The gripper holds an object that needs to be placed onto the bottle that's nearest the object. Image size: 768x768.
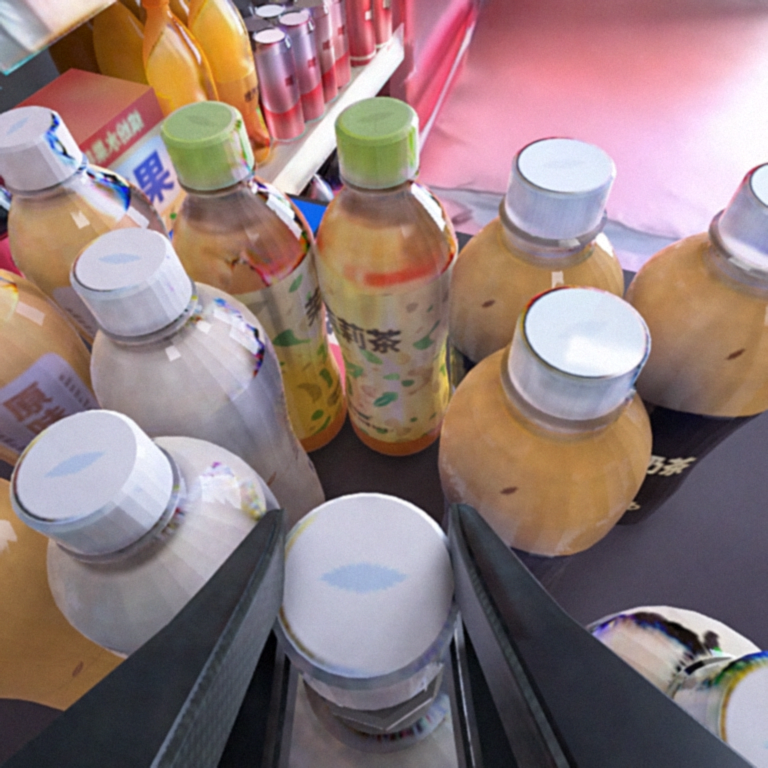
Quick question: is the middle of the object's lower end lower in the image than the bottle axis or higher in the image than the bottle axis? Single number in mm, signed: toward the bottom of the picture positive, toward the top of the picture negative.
-5.0

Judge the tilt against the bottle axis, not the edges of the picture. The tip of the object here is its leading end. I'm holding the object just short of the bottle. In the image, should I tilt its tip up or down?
Up

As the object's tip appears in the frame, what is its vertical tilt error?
Tip tilted down

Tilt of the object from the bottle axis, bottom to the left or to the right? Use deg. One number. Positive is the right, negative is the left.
1

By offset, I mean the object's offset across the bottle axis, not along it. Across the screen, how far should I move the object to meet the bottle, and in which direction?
1.1 mm to the right

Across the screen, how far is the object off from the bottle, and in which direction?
1.1 mm to the left

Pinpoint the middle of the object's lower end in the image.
(370, 612)

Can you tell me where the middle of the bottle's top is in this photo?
(377, 647)

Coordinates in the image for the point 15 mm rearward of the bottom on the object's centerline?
(364, 584)

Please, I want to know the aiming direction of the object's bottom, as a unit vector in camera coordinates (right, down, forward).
[0.04, 0.63, 0.78]

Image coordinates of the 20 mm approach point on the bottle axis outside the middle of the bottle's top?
(372, 628)

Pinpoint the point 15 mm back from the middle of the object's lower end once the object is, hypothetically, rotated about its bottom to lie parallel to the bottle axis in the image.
(365, 593)

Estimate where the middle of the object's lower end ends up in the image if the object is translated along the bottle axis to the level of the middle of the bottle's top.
(371, 618)
